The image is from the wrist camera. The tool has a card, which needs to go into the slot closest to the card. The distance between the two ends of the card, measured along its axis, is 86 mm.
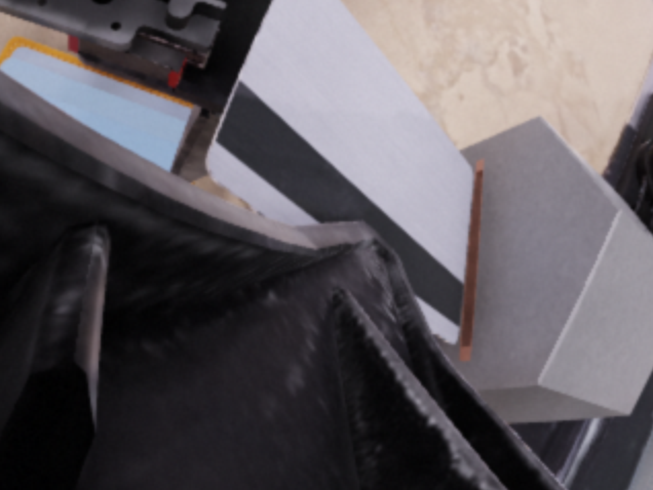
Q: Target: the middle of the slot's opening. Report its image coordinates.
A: (473, 252)
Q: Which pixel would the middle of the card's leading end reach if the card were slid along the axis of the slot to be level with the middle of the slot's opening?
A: (480, 261)
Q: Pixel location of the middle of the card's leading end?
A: (465, 252)
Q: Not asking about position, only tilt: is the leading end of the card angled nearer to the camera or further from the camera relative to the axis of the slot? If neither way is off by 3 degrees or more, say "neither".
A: Further
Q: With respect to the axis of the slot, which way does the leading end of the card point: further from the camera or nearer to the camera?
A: Further
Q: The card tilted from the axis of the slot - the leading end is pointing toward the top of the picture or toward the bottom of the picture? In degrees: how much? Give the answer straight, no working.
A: Down, 9 degrees
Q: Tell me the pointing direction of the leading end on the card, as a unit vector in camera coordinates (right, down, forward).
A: [0.52, 0.49, 0.69]
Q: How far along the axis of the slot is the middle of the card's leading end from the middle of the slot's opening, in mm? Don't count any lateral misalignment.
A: 7 mm
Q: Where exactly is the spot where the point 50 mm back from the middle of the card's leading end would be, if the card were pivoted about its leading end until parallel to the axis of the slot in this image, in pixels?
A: (324, 169)
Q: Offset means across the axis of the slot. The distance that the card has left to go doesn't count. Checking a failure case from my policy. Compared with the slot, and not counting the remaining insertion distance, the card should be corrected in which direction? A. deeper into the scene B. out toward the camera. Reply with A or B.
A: A
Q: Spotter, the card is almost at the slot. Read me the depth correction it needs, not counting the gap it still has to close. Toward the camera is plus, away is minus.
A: -5 mm
